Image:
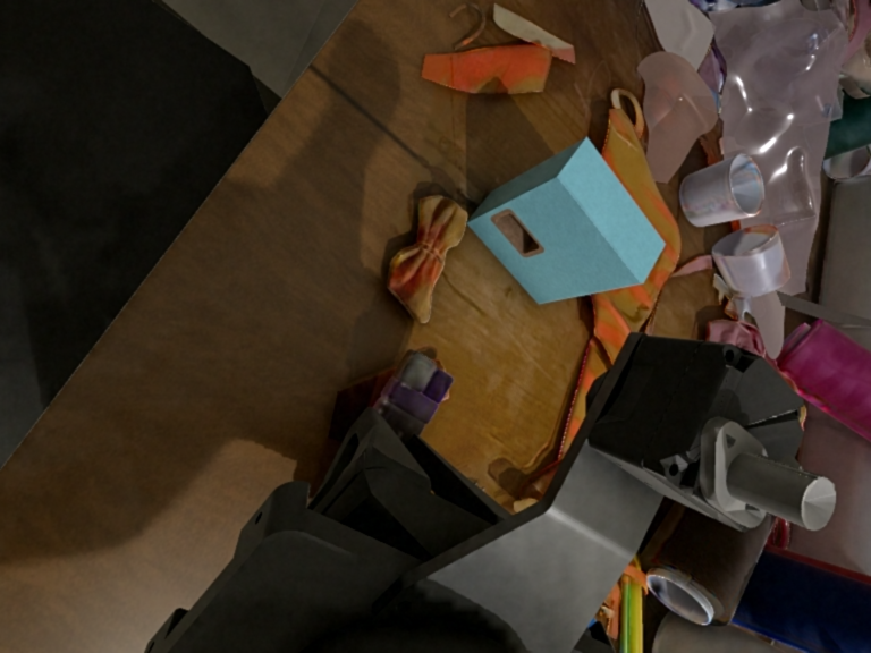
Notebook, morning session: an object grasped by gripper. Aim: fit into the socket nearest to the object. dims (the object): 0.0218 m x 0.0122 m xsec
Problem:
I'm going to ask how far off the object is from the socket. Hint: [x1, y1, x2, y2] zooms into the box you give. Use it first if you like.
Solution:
[280, 170, 660, 550]
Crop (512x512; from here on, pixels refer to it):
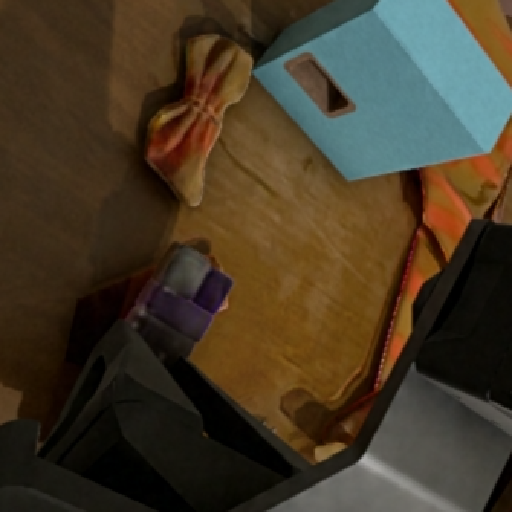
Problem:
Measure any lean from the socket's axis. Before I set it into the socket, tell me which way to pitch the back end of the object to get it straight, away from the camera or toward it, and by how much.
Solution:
Toward the camera by 16°
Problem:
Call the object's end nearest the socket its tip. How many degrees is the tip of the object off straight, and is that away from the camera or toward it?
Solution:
16°, toward the camera
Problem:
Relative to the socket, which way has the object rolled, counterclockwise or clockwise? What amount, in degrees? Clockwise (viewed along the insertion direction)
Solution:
2° counterclockwise
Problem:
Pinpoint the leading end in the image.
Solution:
(205, 257)
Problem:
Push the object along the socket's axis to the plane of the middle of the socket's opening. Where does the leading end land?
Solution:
(334, 83)
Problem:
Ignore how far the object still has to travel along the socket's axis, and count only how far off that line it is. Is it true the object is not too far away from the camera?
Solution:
Yes
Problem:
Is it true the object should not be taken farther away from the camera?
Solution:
No
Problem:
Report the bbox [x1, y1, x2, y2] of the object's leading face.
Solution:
[175, 239, 235, 276]
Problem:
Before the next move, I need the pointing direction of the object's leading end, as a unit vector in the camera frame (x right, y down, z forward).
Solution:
[0.52, -0.84, 0.12]
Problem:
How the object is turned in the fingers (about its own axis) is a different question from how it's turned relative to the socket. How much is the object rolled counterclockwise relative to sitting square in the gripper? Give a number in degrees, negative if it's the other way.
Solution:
3
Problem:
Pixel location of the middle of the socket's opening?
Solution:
(319, 86)
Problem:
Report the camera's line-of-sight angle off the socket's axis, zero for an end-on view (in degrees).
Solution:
53
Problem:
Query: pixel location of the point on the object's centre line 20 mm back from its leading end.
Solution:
(171, 313)
